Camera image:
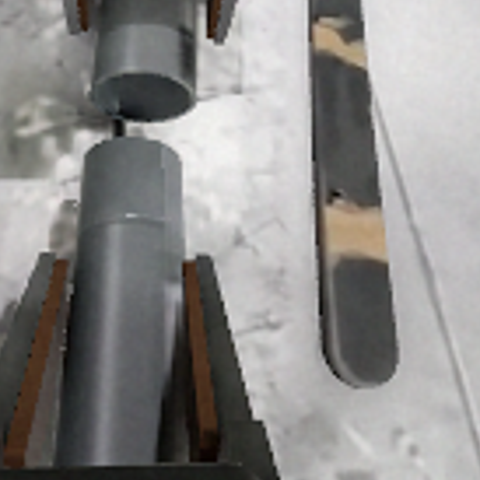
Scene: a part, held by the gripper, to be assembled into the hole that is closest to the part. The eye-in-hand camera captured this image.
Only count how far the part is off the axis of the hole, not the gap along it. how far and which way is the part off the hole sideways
1.8 mm left
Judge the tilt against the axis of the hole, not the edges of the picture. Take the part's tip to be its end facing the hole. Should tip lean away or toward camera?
toward
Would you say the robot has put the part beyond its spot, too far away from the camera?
No
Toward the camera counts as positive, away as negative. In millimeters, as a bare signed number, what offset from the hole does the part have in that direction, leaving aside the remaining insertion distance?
5.1
